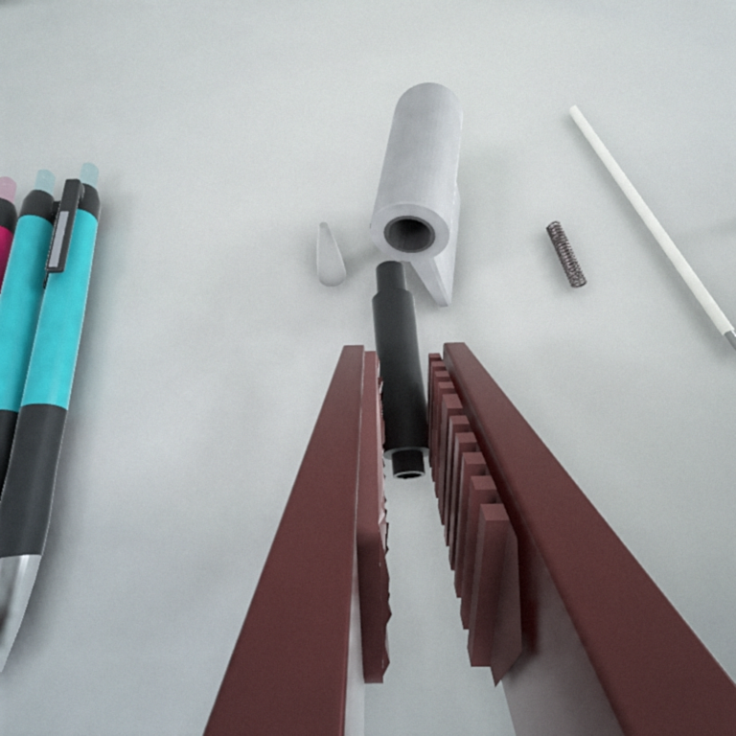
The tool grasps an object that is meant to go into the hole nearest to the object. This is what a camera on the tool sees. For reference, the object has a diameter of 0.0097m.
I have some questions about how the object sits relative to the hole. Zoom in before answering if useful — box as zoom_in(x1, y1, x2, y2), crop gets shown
zoom_in(200, 130, 490, 420)
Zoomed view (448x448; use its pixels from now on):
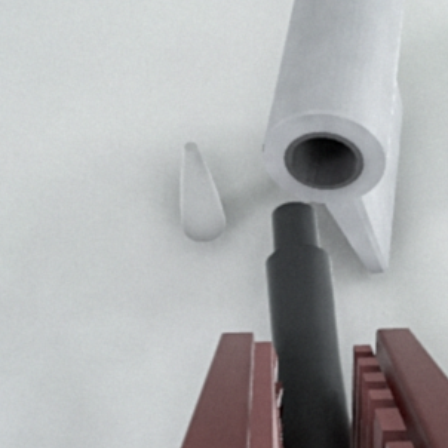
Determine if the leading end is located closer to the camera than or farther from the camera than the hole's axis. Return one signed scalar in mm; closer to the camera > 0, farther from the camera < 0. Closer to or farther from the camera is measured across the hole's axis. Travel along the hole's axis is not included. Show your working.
Leading end at (293,217), hole at (323,162)
Gap along the axis ≈ 8.4 mm
Pushed straight in, it lands at (300,174)
Its miss has a component of 15.5 px farther from the camera
Scale that way ≈ 4.57 px/mm
Offset = 15.5 / 4.57 = 3.4 mm
Final answer: -3.4
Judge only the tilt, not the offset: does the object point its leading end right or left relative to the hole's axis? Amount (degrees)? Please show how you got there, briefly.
Leading end at (293,217)
30 mm back along its center line: (310,395)
If it were straight, that would be at (261,397)
The difference has a component of 47.5 px right
At about 7.61 px/mm, that's 47.5 / 7.61 = 6.2 mm
Its back end leans asin(6.2 / 30) = 12° that way, so its leading end points left
Final answer: 12 deg left
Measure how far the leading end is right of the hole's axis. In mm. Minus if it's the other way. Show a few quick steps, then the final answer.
Leading end at (293,217), hole at (323,162)
Gap along the axis ≈ 8.4 mm
Pushed straight in, it lands at (300,174)
Its miss has a component of 20.4 px left
Scale that way ≈ 6.45 px/mm
Offset = 20.4 / 6.45 = 3.2 mm
Final answer: -3.2
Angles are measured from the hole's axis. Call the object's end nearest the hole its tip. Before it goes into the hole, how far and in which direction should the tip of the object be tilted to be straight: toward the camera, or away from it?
3° toward the camera
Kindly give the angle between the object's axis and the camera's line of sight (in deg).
50
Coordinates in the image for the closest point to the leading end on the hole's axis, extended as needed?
(316,205)
